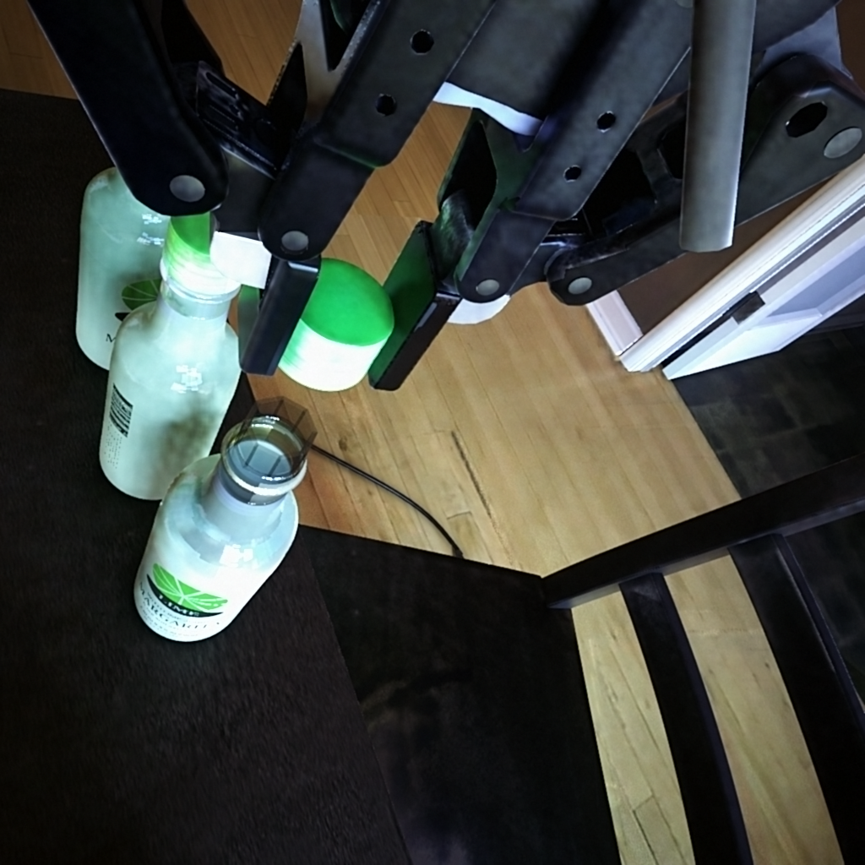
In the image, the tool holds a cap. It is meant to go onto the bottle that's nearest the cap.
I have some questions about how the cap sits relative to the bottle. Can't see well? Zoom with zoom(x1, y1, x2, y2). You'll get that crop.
zoom(180, 270, 470, 560)
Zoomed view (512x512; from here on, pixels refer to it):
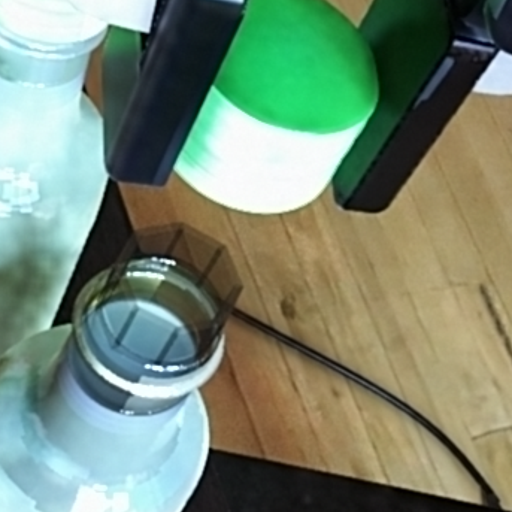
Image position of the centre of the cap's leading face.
(245,135)
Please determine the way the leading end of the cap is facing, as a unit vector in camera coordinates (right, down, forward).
[-0.45, 0.49, 0.75]
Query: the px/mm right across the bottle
6.5
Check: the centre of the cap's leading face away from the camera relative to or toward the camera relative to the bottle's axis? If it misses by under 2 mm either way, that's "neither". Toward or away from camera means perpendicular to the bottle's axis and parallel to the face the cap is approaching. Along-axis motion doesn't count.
away
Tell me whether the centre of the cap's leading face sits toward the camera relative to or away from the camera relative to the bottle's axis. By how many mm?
away, 4.5 mm
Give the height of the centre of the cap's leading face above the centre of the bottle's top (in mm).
31.9 mm
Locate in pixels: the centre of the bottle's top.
(179,276)
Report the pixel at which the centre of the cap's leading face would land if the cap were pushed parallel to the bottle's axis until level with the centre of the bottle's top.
(182,251)
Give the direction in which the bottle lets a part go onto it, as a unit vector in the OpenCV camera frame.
[-0.45, 0.48, 0.75]
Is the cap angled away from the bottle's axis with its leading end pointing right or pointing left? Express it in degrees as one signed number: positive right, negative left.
0
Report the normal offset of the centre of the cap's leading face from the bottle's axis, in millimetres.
4.8 mm
